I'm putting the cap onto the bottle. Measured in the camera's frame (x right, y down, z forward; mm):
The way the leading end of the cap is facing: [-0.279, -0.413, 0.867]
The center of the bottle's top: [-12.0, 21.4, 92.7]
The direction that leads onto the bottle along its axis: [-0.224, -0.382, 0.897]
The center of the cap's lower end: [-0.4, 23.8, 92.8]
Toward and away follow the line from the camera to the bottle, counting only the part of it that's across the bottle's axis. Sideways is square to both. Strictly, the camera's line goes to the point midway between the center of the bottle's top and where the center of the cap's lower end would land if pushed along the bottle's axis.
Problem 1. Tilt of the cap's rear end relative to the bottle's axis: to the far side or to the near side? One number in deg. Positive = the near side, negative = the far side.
-3

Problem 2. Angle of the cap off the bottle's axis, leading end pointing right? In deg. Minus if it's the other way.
-3

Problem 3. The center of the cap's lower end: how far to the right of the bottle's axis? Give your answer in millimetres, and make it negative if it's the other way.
10.5

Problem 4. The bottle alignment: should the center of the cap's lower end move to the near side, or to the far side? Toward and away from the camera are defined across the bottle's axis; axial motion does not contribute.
Near side
